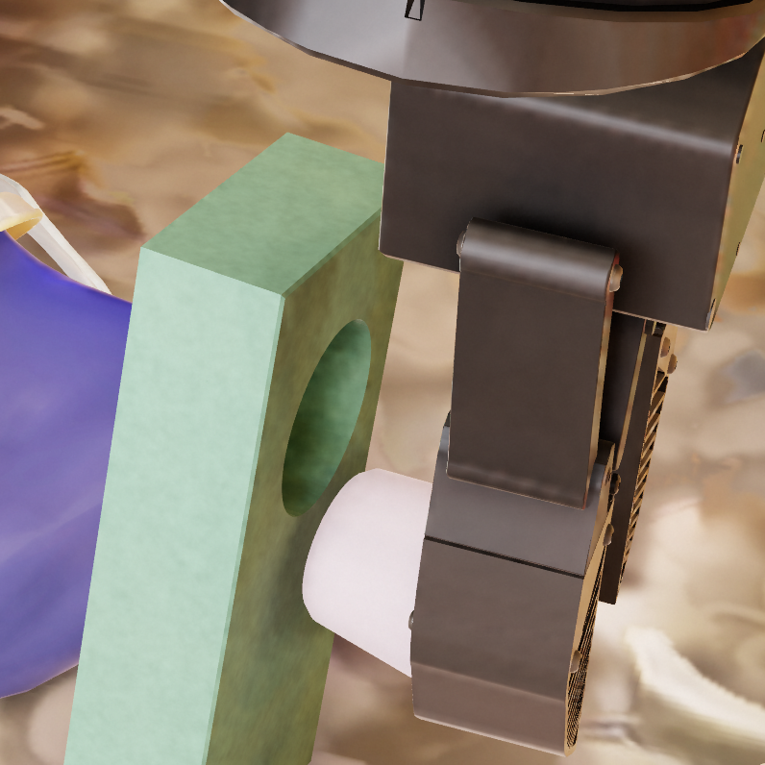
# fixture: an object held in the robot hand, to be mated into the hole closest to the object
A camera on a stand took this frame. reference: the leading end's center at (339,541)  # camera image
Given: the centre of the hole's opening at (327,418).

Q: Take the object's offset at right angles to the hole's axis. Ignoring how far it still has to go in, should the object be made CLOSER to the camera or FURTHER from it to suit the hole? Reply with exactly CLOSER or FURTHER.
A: CLOSER
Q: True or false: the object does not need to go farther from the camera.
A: True
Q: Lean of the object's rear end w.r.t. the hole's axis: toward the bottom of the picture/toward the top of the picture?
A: Down
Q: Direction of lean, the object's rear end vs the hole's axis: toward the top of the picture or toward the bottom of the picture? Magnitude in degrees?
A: Down, 3°
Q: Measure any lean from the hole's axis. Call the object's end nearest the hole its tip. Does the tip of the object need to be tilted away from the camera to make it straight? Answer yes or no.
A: no
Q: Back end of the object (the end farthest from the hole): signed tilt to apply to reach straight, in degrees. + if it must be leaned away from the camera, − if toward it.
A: 4°
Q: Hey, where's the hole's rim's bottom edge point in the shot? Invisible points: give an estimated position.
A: (291,516)
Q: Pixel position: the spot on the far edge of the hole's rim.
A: (353,429)
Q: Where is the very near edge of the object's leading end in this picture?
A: (313,533)
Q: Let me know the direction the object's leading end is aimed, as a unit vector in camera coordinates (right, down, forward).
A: [-0.87, -0.34, 0.34]
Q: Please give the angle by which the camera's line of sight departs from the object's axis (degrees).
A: 71°
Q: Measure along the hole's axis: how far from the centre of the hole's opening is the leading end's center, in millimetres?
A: 5 mm
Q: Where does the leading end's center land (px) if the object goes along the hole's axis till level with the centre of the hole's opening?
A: (313,531)
